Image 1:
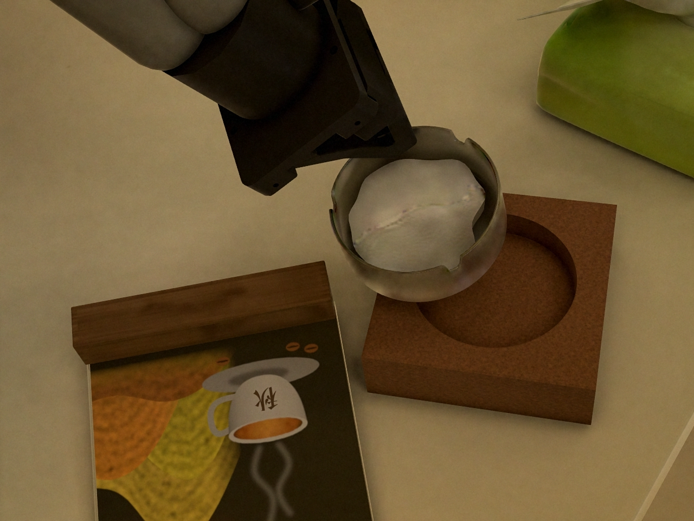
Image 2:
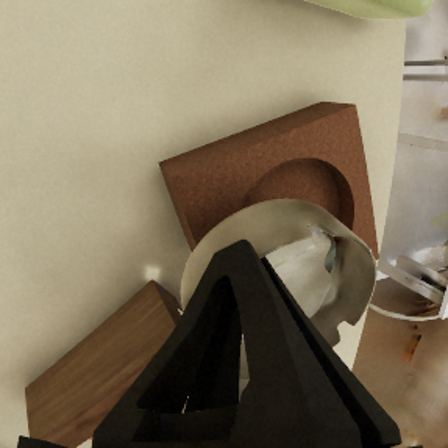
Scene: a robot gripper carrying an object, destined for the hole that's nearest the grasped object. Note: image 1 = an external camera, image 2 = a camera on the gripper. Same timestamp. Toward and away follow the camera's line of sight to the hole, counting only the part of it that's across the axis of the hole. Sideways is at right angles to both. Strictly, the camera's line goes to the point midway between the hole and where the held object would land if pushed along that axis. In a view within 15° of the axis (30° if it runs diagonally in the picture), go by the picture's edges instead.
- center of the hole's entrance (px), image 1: (493, 277)
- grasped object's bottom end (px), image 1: (424, 229)
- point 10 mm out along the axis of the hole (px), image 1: (493, 265)
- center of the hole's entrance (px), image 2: (298, 229)
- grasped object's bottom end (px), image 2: (266, 274)
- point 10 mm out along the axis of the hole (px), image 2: (308, 235)
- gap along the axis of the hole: 28.0 mm
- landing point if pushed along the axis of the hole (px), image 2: (241, 250)
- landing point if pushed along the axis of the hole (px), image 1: (426, 263)
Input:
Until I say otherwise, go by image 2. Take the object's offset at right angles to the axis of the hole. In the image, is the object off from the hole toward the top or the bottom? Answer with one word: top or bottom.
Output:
bottom
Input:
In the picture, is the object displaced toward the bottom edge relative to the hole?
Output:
Yes
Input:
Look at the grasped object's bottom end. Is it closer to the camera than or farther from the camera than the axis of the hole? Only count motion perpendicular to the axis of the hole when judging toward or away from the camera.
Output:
closer
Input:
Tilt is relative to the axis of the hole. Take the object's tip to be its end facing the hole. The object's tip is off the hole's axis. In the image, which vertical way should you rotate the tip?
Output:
Down
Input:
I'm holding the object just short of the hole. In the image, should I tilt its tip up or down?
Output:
Down
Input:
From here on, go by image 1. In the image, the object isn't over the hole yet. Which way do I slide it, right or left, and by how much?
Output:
Right, 33.2 mm
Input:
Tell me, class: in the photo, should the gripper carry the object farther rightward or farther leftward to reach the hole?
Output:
It should carry it farther rightward.
